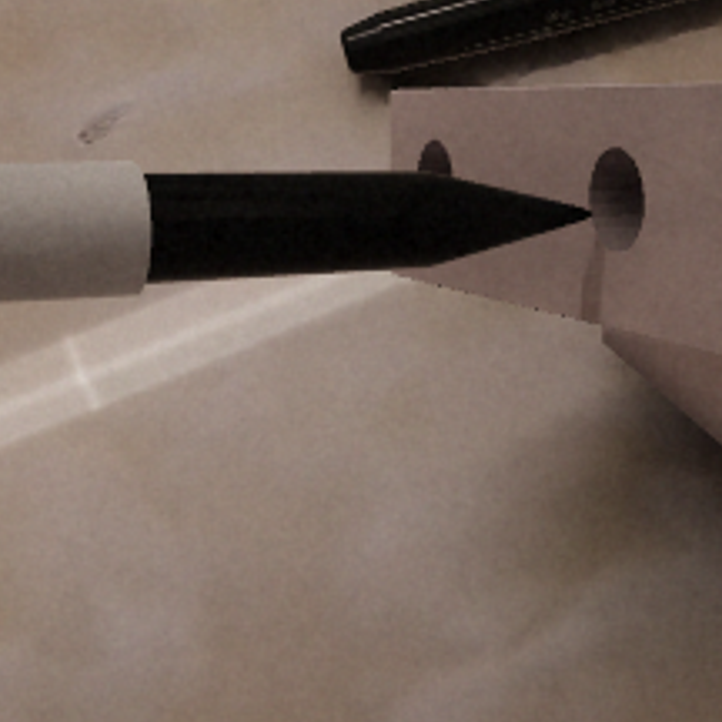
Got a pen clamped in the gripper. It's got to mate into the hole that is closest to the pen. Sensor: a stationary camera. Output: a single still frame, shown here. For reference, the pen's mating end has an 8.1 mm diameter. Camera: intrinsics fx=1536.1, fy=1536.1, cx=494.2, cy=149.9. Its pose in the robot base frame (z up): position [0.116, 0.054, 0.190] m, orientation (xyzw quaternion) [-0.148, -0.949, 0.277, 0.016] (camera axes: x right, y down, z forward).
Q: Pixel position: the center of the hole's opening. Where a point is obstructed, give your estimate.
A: (615, 200)

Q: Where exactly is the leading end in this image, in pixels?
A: (592, 213)

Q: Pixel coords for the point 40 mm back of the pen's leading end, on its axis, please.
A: (133, 228)

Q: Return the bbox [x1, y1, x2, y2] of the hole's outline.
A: [589, 147, 644, 252]

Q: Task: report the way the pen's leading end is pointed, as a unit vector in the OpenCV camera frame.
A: [0.89, -0.01, 0.46]

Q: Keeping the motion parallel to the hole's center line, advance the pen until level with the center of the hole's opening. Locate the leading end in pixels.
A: (599, 213)

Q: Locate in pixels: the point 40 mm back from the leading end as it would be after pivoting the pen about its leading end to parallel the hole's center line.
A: (133, 236)

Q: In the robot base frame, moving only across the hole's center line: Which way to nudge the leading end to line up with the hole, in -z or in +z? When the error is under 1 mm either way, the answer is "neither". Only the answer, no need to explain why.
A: +z

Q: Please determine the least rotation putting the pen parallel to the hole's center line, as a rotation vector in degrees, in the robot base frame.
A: [0, 0, 1]

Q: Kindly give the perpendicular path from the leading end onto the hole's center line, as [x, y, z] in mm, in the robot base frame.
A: [-1.2, 0.6, 2.6]

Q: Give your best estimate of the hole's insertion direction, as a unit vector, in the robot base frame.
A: [-0.91, 0.00, -0.42]

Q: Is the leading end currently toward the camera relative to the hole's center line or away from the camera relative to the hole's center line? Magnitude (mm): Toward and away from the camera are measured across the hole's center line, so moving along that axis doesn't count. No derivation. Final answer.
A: Away, 2.8 mm

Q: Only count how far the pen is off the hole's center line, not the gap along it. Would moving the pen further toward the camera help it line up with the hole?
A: Yes
